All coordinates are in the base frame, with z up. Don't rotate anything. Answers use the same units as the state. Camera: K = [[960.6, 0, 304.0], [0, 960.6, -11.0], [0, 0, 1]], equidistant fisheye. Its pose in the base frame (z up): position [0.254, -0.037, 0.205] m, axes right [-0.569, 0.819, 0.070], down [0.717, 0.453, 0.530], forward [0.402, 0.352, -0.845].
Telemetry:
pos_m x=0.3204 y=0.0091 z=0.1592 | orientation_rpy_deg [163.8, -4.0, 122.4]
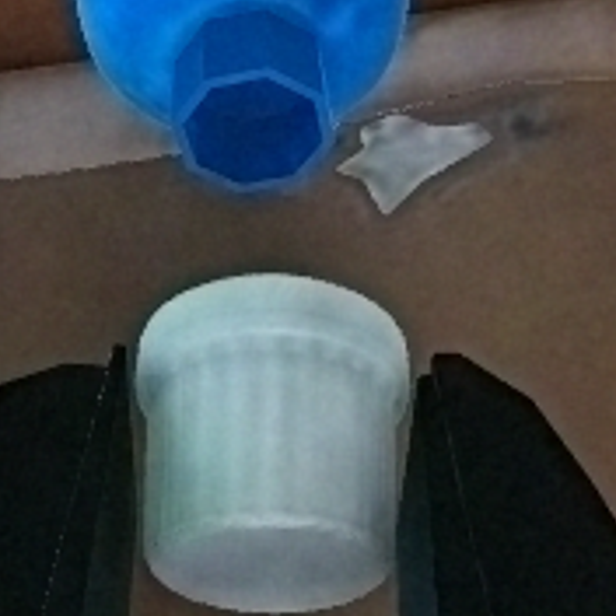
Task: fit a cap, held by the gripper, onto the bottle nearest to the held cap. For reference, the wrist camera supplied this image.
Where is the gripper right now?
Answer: x=0.3204 y=0.0091 z=0.1592
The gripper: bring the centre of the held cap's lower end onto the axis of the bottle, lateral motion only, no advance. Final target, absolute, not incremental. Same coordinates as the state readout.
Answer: x=0.3213 y=0.0087 z=0.1592
